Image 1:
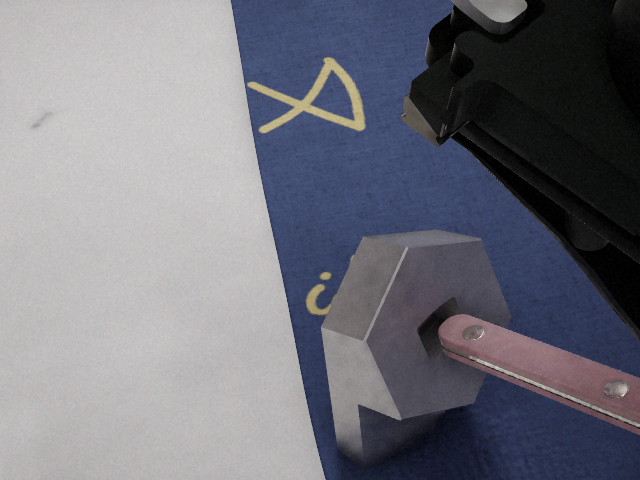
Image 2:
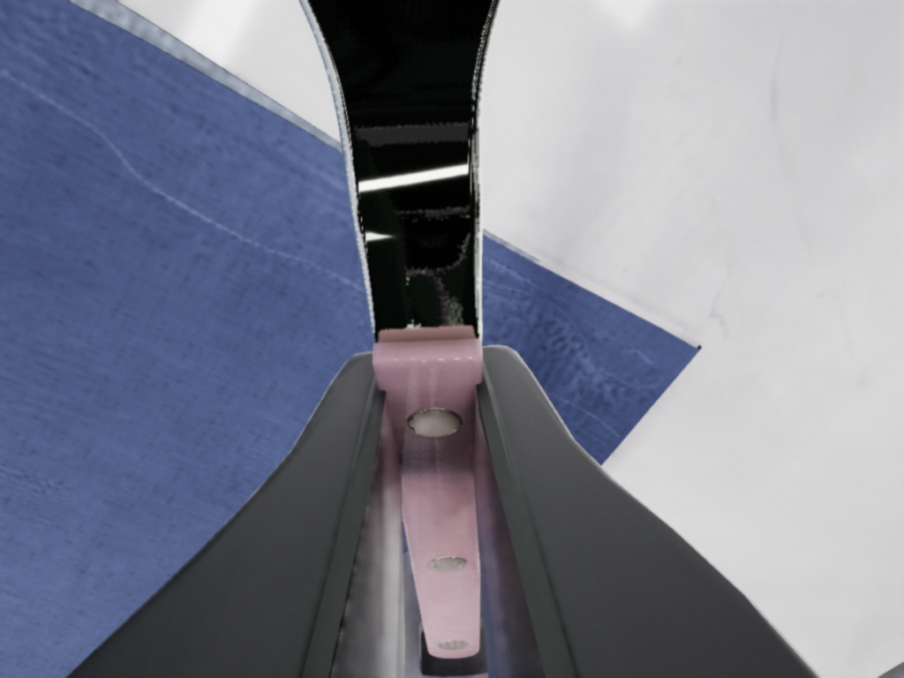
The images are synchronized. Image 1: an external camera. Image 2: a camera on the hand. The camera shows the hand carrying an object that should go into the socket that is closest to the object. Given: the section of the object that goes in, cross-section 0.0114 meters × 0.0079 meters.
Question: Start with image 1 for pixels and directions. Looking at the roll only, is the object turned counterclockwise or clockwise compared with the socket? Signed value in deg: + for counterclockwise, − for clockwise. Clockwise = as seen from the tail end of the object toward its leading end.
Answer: -1
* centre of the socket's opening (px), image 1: (442, 328)
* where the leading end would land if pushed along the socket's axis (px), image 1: (443, 330)
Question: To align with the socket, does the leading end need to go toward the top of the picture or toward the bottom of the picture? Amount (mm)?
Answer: up, 0.4 mm
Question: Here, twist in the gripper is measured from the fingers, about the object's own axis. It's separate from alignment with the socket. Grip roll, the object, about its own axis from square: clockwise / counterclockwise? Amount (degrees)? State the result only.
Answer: clockwise, 2°
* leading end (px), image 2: (453, 642)
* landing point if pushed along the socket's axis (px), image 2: (453, 642)
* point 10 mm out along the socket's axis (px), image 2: (454, 639)
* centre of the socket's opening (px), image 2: (454, 646)
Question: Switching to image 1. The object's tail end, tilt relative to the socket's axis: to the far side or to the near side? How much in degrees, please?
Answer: far side, 6°
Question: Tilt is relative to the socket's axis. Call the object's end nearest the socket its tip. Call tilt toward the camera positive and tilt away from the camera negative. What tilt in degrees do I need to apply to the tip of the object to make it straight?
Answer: -6°
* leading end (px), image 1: (446, 330)
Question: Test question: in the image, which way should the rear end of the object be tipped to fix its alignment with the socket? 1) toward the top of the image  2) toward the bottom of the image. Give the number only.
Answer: 1
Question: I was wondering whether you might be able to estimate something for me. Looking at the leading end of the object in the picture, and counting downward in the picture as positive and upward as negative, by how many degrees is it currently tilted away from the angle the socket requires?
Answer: -4°
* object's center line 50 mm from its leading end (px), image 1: (592, 387)
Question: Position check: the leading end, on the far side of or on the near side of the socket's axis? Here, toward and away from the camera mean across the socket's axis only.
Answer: far side
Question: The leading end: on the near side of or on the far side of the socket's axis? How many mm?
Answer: far side, 0.7 mm
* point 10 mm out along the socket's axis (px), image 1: (467, 335)
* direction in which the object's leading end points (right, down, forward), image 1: [-0.66, -0.23, 0.72]
